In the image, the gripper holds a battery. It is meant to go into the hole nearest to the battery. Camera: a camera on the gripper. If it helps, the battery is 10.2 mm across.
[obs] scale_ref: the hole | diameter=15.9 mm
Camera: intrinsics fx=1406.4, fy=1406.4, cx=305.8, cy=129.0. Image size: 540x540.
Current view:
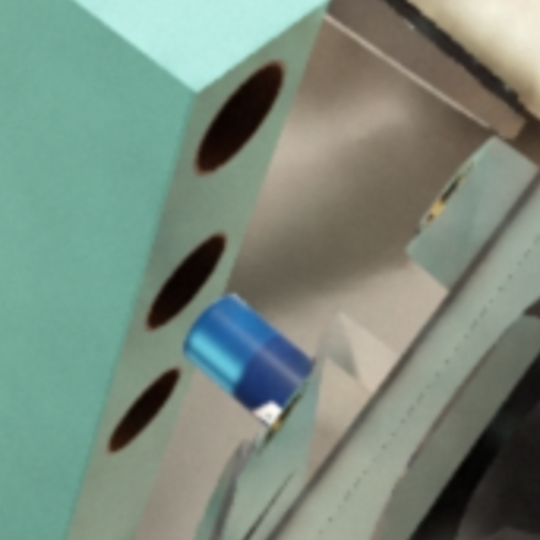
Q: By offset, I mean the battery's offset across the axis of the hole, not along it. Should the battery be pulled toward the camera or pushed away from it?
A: pushed
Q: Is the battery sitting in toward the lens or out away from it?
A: in
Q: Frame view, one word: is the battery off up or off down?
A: down
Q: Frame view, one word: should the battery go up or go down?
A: up
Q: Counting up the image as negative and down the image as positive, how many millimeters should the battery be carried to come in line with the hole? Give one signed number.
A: -2.6 mm
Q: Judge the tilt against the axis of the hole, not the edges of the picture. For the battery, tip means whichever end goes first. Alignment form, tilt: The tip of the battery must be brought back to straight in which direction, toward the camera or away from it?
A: The tip must be brought back 4.6° toward the camera.
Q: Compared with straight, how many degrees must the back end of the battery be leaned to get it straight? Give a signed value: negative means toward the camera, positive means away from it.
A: +4.6°
